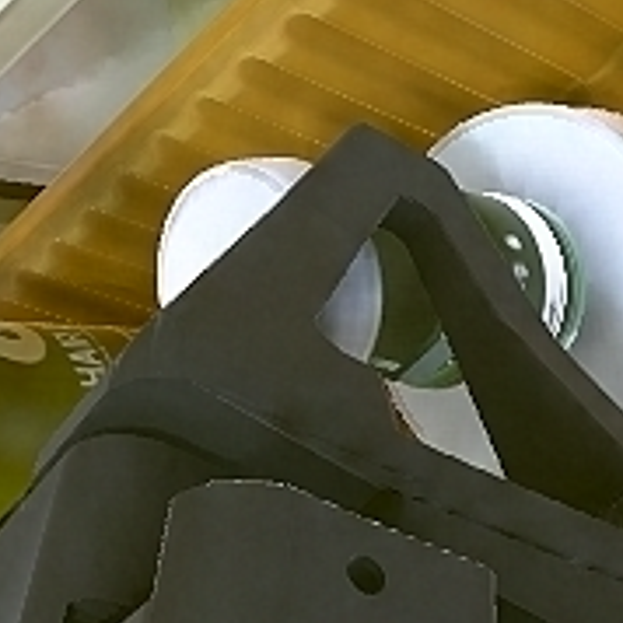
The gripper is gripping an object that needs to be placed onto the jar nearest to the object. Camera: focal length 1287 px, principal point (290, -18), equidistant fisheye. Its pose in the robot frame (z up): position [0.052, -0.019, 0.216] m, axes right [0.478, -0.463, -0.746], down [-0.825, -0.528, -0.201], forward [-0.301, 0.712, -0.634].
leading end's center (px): (290, 282)
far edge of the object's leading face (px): (208, 276)
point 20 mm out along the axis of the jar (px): (270, 280)
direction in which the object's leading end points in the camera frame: [0.72, 0.07, 0.69]
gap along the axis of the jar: 18.1 mm
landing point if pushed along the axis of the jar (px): (389, 287)
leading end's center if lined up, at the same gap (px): (281, 281)
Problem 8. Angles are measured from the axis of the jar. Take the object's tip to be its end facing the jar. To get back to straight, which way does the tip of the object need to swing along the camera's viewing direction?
Toward the camera
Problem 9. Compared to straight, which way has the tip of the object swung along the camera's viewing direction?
Away from the camera
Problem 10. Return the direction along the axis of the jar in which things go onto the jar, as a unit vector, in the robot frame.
[0.00, 0.00, -1.00]
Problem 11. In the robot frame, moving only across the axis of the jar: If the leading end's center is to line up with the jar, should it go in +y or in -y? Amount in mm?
1.3 mm +y
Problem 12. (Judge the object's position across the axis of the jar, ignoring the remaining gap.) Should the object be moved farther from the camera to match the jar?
Yes
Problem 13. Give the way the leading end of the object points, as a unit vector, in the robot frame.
[0.07, 0.12, -0.99]
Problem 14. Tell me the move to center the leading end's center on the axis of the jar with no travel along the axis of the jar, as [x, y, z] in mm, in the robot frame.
[-1.1, 1.3, 0.0]
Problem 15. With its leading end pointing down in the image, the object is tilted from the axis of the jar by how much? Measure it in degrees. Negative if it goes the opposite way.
-8
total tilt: 8°
